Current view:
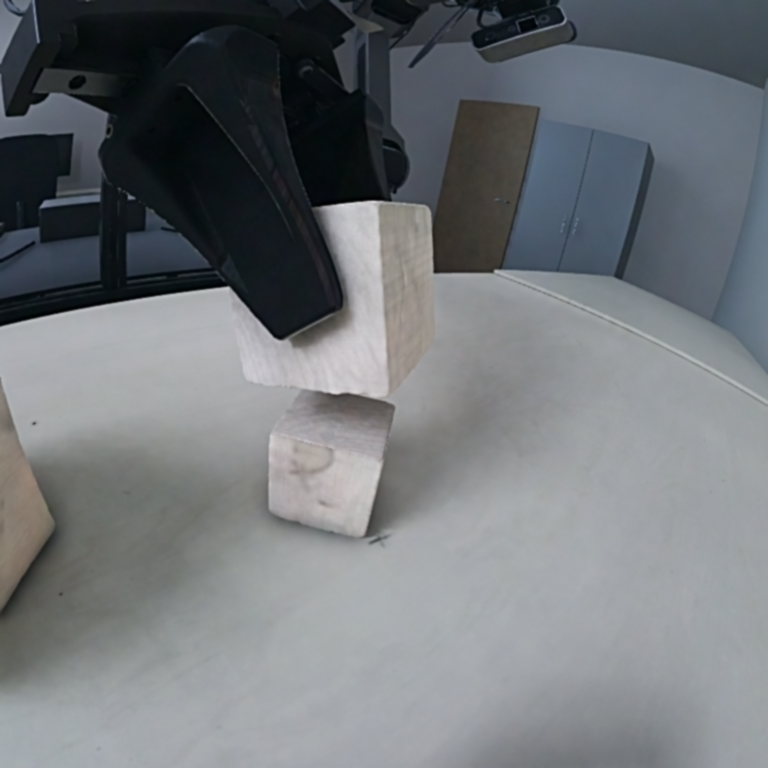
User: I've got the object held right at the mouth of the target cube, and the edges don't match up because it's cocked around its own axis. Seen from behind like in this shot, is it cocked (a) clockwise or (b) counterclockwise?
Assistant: a
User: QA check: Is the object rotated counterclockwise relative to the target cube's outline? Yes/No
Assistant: No
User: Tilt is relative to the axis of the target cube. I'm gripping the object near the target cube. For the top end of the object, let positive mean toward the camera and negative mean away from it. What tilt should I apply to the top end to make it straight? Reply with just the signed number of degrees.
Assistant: 5
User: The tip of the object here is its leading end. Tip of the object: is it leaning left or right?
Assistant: Right.
